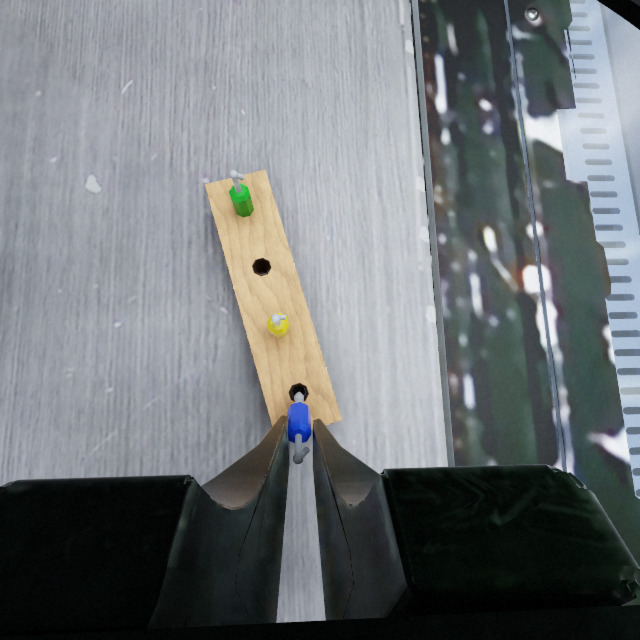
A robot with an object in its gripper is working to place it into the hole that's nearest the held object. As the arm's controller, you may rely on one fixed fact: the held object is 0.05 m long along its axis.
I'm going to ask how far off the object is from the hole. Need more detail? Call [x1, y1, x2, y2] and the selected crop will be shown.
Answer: [240, 330, 340, 430]
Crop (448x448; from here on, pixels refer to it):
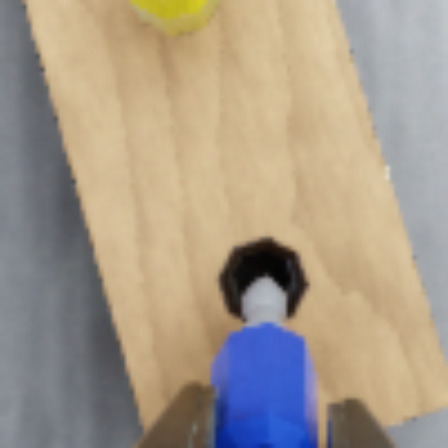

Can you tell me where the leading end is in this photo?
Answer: [265, 283]

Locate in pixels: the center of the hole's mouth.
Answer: [263, 282]

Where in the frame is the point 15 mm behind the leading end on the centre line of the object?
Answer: [264, 355]

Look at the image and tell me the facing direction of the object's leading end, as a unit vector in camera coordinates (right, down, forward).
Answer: [-0.05, -0.27, 0.96]

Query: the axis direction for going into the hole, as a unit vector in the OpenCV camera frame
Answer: [-0.06, 0.16, 0.99]

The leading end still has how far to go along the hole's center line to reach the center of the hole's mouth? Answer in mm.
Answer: Unclear when looking along the axis: probably 0 to 12 mm. A look from the side would settle it.

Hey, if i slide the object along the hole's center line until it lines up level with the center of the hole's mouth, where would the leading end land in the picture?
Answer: [265, 282]

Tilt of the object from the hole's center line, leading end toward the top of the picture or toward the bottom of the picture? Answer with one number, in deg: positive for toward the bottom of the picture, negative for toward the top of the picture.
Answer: -25

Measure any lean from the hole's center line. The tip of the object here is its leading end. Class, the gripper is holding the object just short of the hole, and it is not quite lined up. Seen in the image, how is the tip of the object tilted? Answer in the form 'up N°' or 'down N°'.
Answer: up 25°
